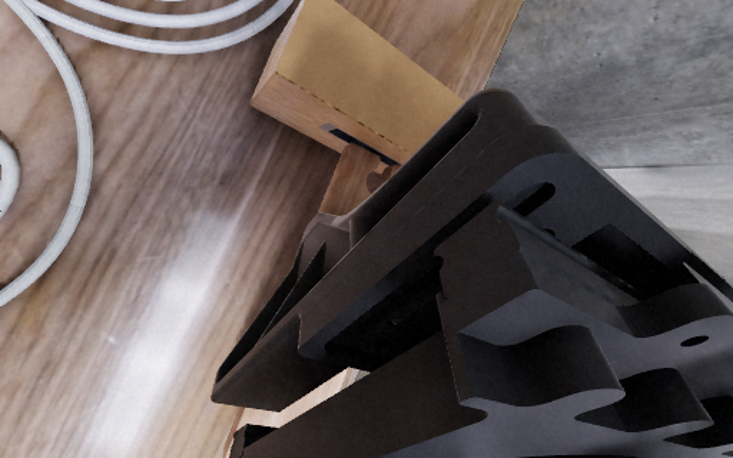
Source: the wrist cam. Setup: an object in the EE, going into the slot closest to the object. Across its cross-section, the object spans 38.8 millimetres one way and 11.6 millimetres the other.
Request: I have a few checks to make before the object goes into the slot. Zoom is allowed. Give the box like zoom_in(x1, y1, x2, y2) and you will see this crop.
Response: zoom_in(290, 60, 510, 280)
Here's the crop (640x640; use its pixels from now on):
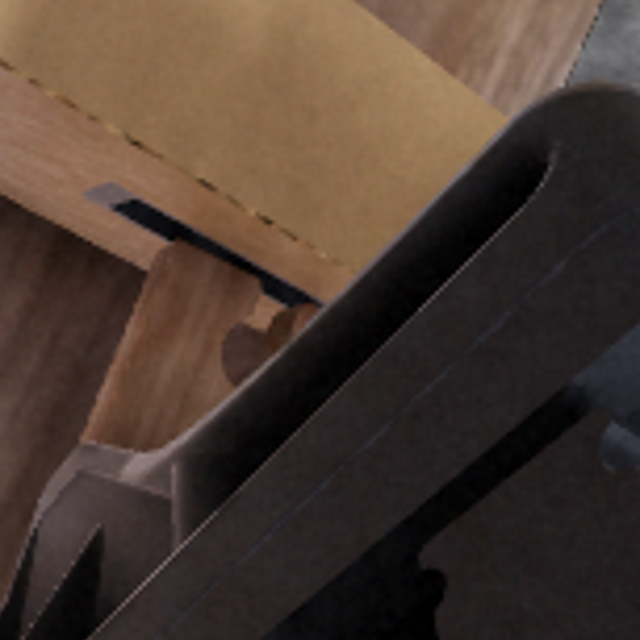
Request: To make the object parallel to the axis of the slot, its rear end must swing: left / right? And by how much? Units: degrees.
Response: Left, 1 degree
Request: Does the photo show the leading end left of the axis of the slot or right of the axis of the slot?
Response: Right
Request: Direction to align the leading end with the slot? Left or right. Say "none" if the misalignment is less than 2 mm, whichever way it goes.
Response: Left
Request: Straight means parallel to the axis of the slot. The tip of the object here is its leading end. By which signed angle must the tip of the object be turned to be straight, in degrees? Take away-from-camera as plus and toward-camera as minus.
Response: -2°
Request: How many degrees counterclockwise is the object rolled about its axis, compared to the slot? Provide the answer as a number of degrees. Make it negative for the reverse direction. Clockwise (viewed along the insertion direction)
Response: 8
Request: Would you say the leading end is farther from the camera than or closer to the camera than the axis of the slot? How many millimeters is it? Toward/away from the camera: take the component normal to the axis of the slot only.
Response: Hard to tell from this view: somewhere between 6 mm closer and 6 mm farther. A closer look or another angle would help.
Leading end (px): (271, 294)
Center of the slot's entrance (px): (225, 260)
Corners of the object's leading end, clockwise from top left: (157, 247), (178, 235), (384, 339), (352, 345)
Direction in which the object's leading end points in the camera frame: [0.36, -0.93, 0.07]
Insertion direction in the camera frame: [0.38, -0.93, 0.04]
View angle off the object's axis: 75 degrees
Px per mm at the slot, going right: 6.1
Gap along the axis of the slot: 2 mm
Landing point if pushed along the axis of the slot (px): (276, 282)
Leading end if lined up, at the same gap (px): (220, 272)
